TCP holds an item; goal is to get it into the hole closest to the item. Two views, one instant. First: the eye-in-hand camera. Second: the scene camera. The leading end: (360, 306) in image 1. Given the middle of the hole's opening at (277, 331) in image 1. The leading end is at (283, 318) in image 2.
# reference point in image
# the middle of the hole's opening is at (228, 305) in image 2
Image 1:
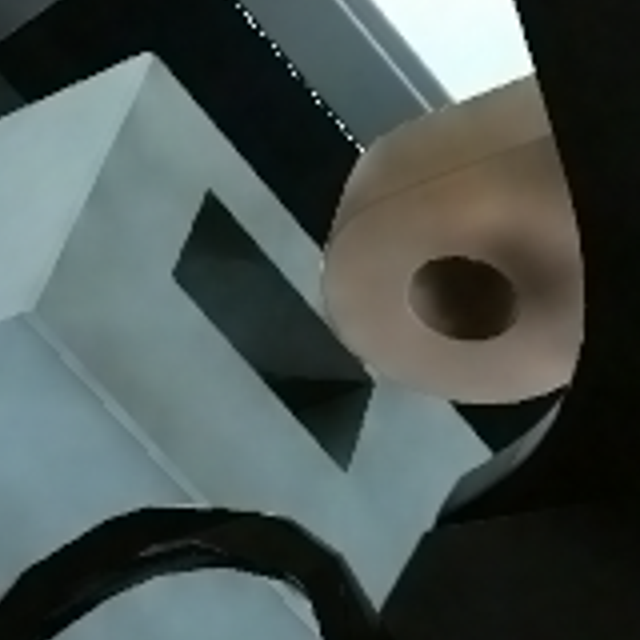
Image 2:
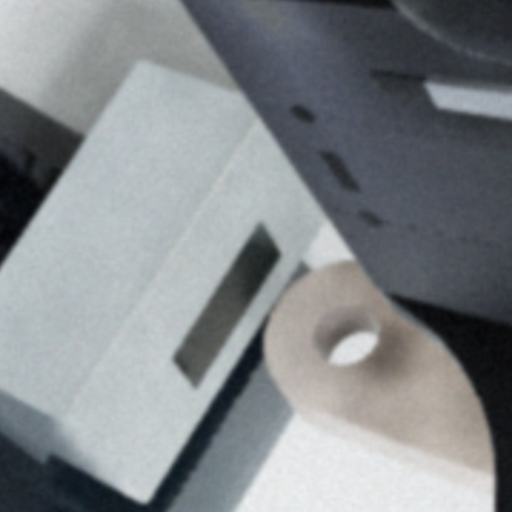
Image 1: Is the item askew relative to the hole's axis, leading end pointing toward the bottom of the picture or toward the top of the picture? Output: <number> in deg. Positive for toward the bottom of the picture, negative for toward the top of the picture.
0.9

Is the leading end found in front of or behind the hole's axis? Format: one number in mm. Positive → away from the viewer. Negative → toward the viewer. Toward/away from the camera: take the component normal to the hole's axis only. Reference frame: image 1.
-2.1

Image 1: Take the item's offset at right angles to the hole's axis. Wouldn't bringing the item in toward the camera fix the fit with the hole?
No
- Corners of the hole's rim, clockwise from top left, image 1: (208, 186), (376, 382), (346, 475), (170, 276)
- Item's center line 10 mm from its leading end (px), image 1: (478, 257)
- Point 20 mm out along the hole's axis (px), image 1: (509, 239)
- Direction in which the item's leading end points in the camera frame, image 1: [-0.83, 0.40, 0.39]
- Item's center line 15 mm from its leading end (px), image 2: (394, 366)
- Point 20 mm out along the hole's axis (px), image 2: (368, 367)
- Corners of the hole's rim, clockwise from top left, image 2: (260, 219), (281, 254), (196, 390), (171, 359)
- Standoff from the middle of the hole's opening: 8.5 mm
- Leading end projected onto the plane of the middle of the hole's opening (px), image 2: (226, 293)
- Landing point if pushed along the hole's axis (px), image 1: (263, 344)

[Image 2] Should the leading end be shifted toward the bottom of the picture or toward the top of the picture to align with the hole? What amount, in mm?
1.3 mm down

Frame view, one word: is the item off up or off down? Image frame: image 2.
up
